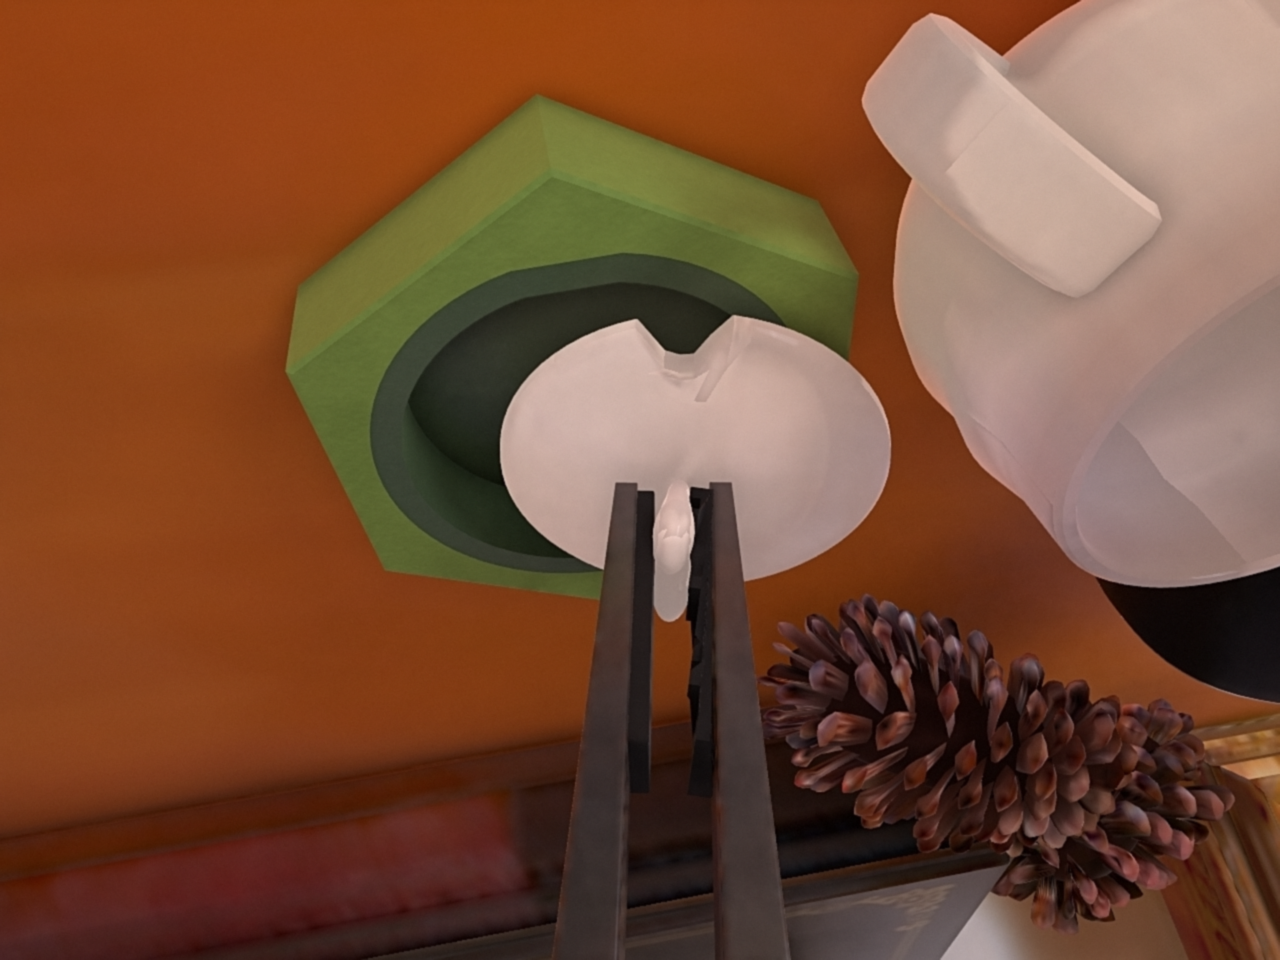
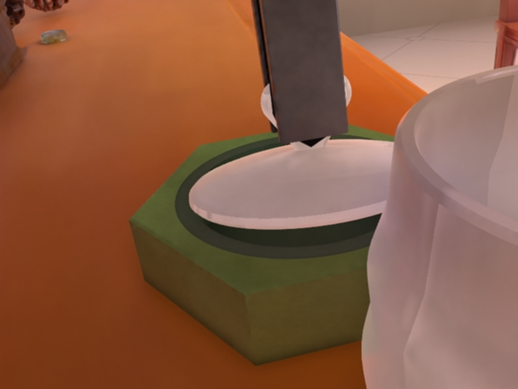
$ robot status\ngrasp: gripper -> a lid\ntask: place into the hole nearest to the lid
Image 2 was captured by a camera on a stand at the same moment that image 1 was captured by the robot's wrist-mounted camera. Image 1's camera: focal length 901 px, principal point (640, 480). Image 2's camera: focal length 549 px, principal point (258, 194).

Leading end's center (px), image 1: (692, 462)
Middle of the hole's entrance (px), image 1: (596, 440)
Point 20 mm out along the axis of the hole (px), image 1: (610, 515)
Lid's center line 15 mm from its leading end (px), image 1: (692, 521)
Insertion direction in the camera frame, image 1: [-0.16, -0.73, 0.66]
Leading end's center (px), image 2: (310, 183)
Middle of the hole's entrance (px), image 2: (301, 183)
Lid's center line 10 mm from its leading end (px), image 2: (306, 152)
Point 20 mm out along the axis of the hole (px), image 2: (296, 130)
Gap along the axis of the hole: 9.2 mm
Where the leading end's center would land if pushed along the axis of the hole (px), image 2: (312, 209)
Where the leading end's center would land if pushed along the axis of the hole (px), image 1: (683, 429)

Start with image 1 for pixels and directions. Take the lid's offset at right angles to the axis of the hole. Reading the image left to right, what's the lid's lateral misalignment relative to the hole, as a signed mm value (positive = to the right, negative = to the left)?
+17.7 mm

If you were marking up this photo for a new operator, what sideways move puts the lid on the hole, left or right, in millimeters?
Left, 17.7 mm

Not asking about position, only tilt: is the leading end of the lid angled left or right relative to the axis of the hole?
Right

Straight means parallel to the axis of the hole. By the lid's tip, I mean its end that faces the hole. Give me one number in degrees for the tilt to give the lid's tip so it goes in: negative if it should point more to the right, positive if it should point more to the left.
+12°

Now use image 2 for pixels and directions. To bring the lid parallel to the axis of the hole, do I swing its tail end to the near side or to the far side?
Near side

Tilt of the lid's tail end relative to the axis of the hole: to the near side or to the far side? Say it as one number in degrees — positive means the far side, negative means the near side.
11

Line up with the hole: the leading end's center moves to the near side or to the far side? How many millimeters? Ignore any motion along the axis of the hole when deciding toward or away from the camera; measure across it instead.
17.6 mm to the far side

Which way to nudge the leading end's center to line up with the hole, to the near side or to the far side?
Far side
